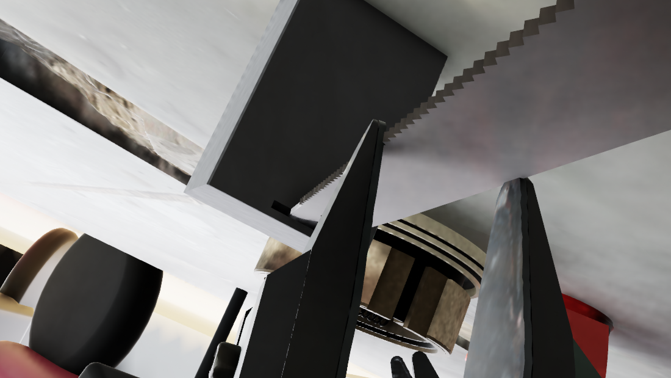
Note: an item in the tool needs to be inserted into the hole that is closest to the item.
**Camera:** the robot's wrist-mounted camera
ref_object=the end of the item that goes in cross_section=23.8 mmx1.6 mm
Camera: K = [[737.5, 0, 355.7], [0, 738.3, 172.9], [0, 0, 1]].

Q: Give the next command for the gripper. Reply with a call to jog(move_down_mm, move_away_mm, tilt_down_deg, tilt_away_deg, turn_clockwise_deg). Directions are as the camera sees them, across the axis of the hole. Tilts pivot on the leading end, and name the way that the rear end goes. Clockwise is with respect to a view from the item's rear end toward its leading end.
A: jog(-0.3, -4.1, 4, 12, 14)

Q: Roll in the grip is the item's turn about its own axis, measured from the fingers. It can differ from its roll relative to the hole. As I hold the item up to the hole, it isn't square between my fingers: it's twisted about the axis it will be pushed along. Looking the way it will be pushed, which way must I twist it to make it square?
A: Clockwise

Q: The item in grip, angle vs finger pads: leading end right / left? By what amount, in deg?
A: 0°
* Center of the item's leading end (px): [325, 220]
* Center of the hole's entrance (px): [307, 221]
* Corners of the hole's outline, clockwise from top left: [274, 199], [342, 235], [338, 243], [270, 207]
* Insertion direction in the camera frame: [-0.43, 0.10, 0.89]
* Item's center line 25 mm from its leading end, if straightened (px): [362, 216]
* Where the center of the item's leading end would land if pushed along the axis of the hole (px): [319, 221]
